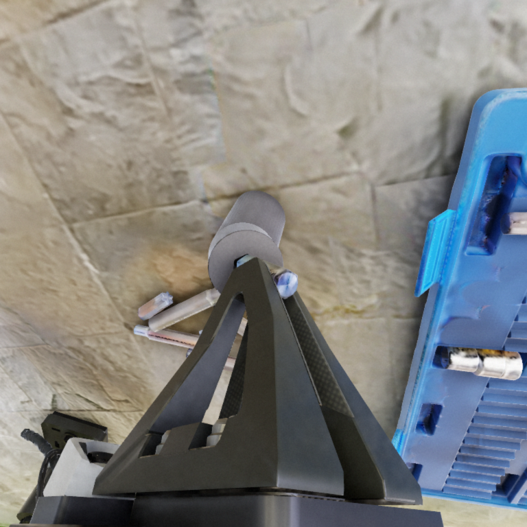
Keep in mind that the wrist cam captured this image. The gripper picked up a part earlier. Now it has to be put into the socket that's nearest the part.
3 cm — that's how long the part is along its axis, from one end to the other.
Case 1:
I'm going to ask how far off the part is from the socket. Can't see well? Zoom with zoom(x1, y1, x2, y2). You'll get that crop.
zoom(210, 220, 310, 320)
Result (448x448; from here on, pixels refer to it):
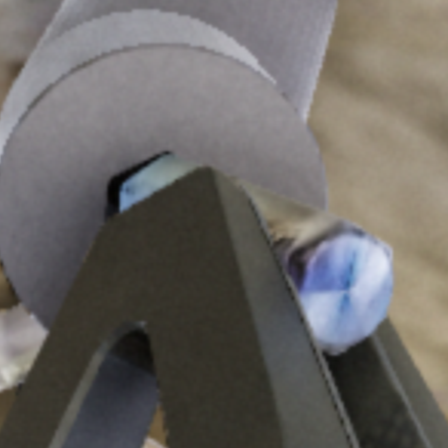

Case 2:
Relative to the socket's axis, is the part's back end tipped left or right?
Right

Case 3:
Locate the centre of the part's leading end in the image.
(162, 209)

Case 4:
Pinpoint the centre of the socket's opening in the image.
(162, 213)

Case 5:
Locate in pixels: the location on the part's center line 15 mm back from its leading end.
(246, 246)

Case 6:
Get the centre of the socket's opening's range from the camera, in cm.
14.7 cm

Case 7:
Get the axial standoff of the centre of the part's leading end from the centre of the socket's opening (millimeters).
1.9

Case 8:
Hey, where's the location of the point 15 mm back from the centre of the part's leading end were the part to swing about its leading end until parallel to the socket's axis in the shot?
(179, 257)

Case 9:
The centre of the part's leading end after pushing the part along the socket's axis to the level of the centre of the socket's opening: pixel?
(160, 204)
